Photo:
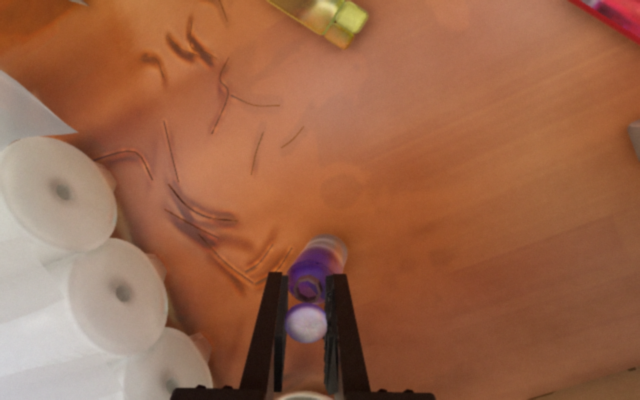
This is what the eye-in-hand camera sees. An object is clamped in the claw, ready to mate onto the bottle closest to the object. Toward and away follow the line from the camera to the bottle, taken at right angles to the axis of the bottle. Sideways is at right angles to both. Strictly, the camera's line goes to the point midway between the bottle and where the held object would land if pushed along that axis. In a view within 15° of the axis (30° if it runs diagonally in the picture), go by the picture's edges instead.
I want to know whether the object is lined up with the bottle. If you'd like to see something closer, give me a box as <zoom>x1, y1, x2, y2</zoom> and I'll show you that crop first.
<zoom>250, 260, 350, 360</zoom>
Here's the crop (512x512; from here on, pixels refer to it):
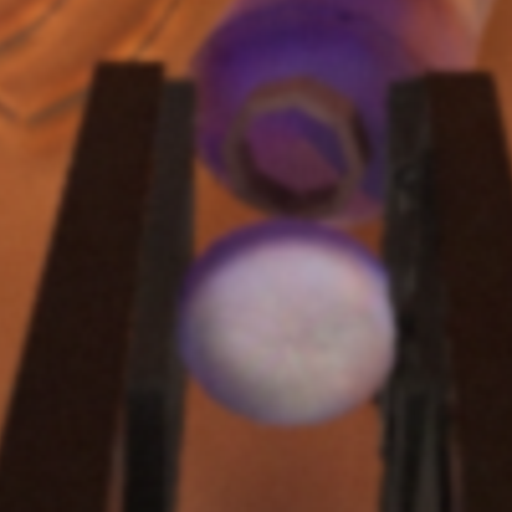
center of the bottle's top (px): [291, 160]
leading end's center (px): [289, 299]
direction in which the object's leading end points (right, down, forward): [-0.02, -0.25, 0.97]
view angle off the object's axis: 30°
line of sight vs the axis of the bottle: 30°
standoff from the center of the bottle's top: 18.6 mm
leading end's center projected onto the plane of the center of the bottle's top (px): [334, 193]
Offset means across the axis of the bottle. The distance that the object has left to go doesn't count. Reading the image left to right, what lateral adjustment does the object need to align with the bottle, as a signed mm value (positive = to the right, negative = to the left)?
-4.8 mm
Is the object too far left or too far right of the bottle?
right
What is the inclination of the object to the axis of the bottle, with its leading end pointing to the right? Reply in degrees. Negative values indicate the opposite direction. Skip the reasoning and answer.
-11
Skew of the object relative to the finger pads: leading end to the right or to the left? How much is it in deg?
0°
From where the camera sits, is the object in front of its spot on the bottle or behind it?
behind
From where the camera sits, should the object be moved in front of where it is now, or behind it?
in front
